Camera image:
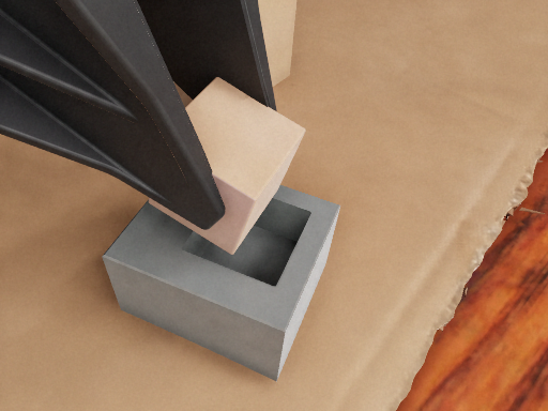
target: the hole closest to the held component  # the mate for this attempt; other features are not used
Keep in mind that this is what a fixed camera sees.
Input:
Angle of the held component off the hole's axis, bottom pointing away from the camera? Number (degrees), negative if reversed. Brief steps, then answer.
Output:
Bottom at (216, 195)
20 mm back along its center line: (228, 155)
If it were straight, that would be at (214, 146)
The difference has a component of 7.1 px towards the camera
At about 2.52 px/mm, that's 7.1 / 2.52 = 2.8 mm
Its top leans asin(2.8 / 20) = 8° that way, so its bottom points away from the camera
Final answer: 8
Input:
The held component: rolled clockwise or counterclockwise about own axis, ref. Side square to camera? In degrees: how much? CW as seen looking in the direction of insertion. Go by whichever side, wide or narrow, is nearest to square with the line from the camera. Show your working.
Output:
Across its bottom, its midline runs from (176, 171) to (256, 220)
Square to the camera, that would run from (169, 181) to (261, 209)
So it's rolled about 18° clockwise
Final answer: clockwise, 18 deg
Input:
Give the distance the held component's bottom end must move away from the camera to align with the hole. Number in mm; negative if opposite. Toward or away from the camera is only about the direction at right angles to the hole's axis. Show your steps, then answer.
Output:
Bottom at (216, 195), hole at (249, 229)
Gap along the axis ≈ 6.4 mm
Pushed straight in, it lands at (216, 209)
Its miss has a component of 20.4 px away from the camera
Scale that way ≈ 2.52 px/mm
Offset = 20.4 / 2.52 = 8.1 mm
Final answer: -8.1
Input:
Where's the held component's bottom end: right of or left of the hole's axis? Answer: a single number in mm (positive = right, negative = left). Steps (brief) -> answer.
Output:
Bottom at (216, 195), hole at (249, 229)
Gap along the axis ≈ 6.4 mm
Pushed straight in, it lands at (216, 209)
Its miss has a component of 32.2 px left
Scale that way ≈ 3.27 px/mm
Offset = 32.2 / 3.27 = 9.8 mm
Final answer: -9.8
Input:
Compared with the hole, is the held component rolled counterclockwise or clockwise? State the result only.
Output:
clockwise
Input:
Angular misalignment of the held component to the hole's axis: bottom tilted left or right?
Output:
left
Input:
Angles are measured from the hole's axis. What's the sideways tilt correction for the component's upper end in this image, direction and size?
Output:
Left, 11°
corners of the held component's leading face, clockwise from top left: (202, 142), (278, 189), (232, 256), (147, 203)
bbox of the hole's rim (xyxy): [180, 181, 312, 287]
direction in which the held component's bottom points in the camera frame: [-0.26, 0.53, 0.81]
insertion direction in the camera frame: [-0.06, 0.66, 0.75]
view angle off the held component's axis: 35 deg
